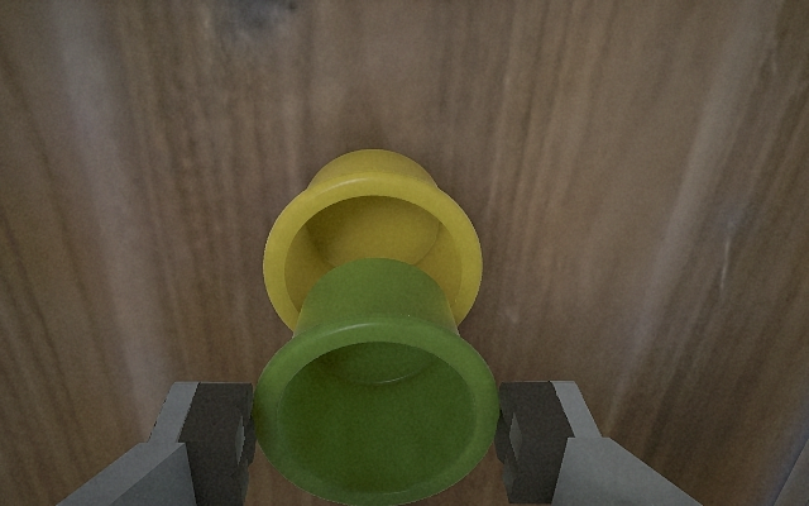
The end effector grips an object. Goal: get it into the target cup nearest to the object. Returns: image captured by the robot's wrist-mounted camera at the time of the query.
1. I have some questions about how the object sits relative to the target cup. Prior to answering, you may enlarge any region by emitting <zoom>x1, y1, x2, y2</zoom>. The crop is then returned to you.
<zoom>190, 60, 590, 460</zoom>
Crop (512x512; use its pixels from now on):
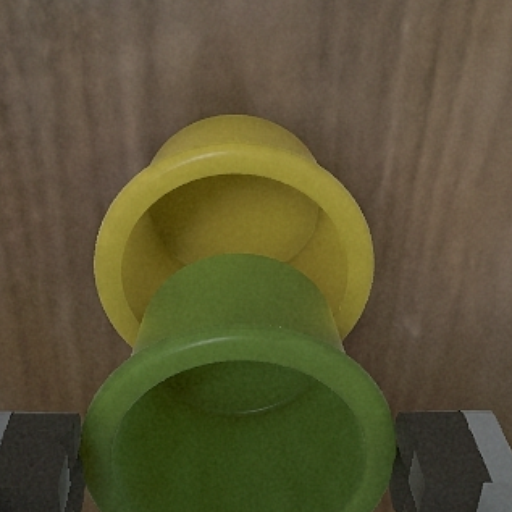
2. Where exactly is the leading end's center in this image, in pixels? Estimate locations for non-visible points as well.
(238, 336)
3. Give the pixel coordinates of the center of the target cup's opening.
(235, 278)
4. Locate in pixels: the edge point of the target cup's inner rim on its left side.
(120, 280)
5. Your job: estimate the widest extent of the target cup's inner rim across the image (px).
228 px
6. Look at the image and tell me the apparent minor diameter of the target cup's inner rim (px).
192 px
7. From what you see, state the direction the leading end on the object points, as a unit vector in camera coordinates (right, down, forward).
[-0.05, -0.47, 0.88]
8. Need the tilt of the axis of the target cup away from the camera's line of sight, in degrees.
32°
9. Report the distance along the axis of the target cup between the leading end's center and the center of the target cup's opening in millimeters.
1.2 mm
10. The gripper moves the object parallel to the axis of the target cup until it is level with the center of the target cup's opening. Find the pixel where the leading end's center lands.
(238, 333)
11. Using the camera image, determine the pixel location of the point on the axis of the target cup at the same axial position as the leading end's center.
(235, 282)
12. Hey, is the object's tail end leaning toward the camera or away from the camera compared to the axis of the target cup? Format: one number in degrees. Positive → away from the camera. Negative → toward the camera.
-2
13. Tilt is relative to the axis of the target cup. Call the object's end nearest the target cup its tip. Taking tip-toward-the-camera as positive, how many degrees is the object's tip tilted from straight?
-2 degrees
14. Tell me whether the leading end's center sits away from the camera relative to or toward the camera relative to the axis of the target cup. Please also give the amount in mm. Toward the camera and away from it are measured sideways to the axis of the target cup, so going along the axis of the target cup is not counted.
Away, 13.1 mm
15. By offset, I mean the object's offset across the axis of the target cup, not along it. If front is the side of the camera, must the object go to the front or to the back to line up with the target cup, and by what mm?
To the front, 13.1 mm.
